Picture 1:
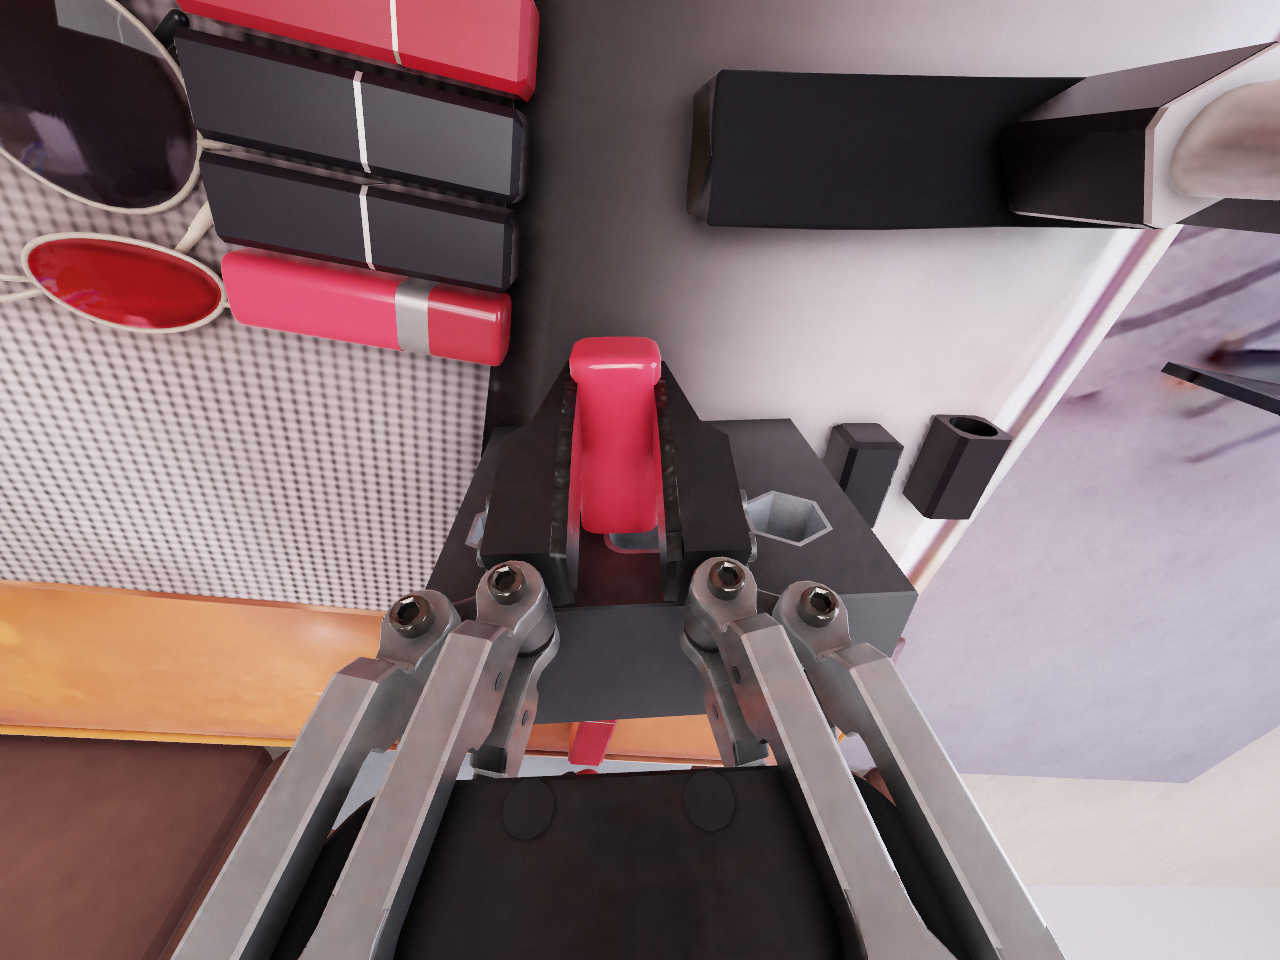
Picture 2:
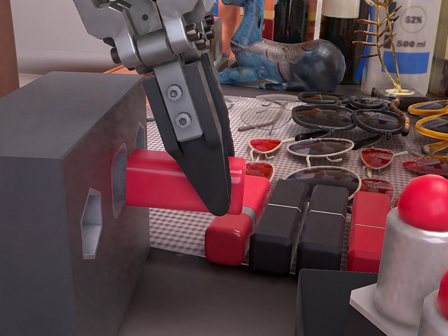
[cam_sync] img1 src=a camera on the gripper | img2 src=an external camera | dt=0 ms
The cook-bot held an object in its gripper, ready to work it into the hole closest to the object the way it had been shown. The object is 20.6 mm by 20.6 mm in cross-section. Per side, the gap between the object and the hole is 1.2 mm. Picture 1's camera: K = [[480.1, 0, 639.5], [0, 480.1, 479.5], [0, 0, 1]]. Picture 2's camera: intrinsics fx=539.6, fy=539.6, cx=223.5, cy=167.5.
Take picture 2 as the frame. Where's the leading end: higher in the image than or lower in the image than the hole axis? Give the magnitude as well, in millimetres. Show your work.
Leading end at [131, 176], hole at [120, 179]
Gap along the axis ≈ 2.7 mm
Pushed straight in, it lands at [125, 176]
Its miss has a component of 3.7 px up in the image
Scale that way ≈ 2.5 px/mm
Offset = 3.7 / 2.5 = 1.5 mm
Answer: 1.5 mm higher

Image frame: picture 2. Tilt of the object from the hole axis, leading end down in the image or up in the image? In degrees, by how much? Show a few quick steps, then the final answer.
Leading end at [131, 176]
30 mm back along its center line: [204, 182]
If it were straight, that would be at [205, 180]
The difference has a component of 3.0 px down in the image
At about 2.46 px/mm, that's 3.0 / 2.46 = 1.2 mm
Its tail end leans asin(1.2 / 30) = 2° that way, so its leading end points up in the image
Answer: 2° up

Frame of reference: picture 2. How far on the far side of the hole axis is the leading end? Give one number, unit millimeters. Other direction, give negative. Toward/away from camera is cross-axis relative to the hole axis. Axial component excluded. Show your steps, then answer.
Picture 2: leading end at [131, 176], hole at [120, 179]
Picture 1: leading end at [619, 510], hole at [650, 521]
Let g be the gap along the axis, d the offset away from picture 2's camera, and s the offset downward in picture 2
s ≈ -1.5 mm
In picture 2 it looks 4.6 mm out along the axis: 0.97 g + 0.23 d = 4.6
In picture 1 it looks -8.6 mm across the axis (right is positive): -0.95 d + 0.31 s = -8.6
Solving: g = 2.7 mm, d = 8.6 mm
Answer: 8.6
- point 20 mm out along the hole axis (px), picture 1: [651, 460]
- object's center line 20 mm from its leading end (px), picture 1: [618, 446]
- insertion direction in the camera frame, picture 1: [0.00, 0.84, 0.55]
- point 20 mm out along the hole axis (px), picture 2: [170, 182]
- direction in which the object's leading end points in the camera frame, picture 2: [-1.00, -0.09, 0.04]
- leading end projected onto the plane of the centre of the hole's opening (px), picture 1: [619, 518]
